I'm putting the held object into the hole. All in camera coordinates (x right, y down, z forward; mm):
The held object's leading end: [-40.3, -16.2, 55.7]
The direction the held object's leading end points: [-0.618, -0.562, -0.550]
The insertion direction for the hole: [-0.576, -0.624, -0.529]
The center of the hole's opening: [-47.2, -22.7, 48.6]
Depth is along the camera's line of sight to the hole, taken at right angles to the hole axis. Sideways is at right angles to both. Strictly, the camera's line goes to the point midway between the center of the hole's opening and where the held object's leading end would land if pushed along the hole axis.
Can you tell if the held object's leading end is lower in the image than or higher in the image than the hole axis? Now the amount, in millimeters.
higher, 0.9 mm
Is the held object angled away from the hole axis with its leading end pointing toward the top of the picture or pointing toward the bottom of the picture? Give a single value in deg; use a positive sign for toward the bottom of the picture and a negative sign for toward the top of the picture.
4
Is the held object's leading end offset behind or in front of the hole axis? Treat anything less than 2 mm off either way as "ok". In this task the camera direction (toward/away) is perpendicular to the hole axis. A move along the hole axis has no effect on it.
ok
